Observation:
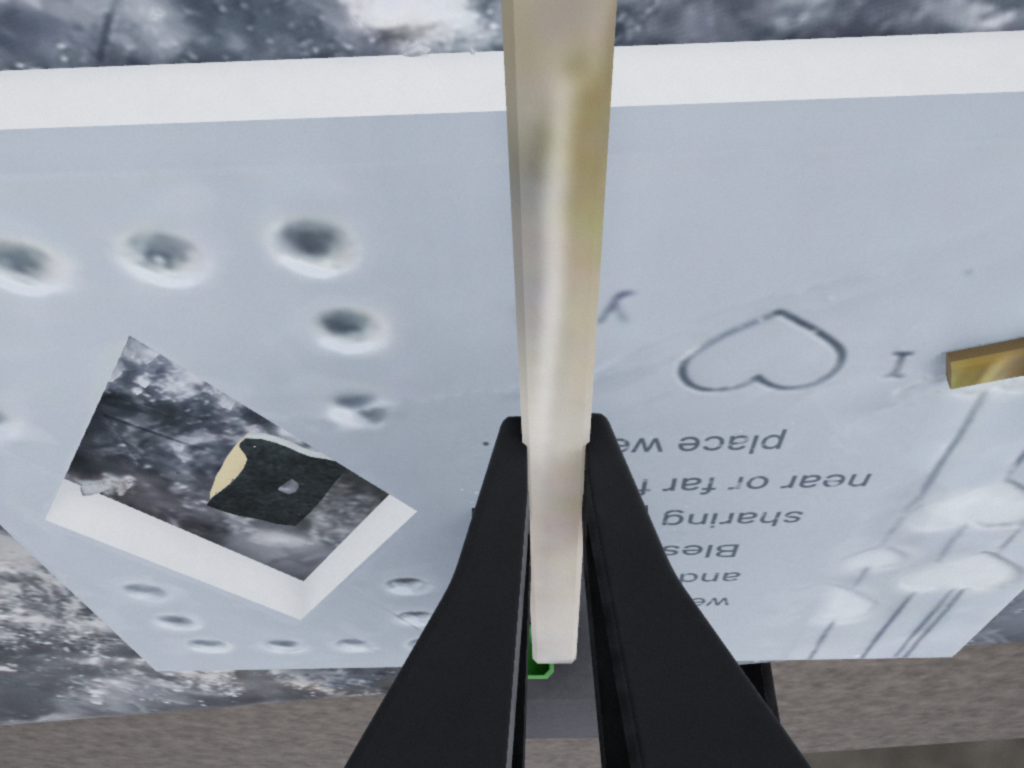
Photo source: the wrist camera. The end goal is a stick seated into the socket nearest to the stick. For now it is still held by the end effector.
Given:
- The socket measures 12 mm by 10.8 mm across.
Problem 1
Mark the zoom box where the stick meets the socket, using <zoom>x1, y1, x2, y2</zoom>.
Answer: <zoom>450, 540, 660, 750</zoom>
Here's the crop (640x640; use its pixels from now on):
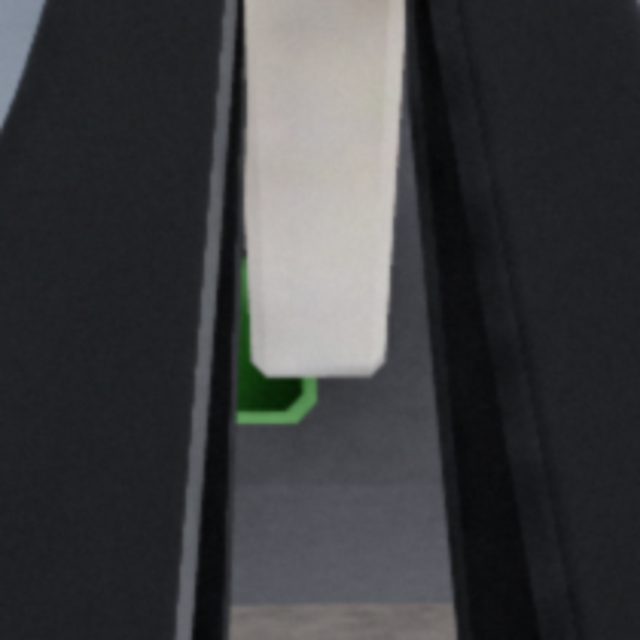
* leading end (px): (317, 320)
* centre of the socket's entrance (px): (221, 339)
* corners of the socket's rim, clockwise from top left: (140, 269), (300, 267), (304, 411), (139, 413)
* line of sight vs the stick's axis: 19.9°
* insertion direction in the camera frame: [0.03, 0.57, 0.82]
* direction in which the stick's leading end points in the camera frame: [0.03, 0.58, 0.81]
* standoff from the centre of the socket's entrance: 12 mm
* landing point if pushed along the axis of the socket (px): (316, 377)

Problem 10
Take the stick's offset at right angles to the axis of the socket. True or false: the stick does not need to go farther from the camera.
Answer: False

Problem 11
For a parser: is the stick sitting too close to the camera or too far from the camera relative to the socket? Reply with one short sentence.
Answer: It is too close to the camera.
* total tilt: 0.6°
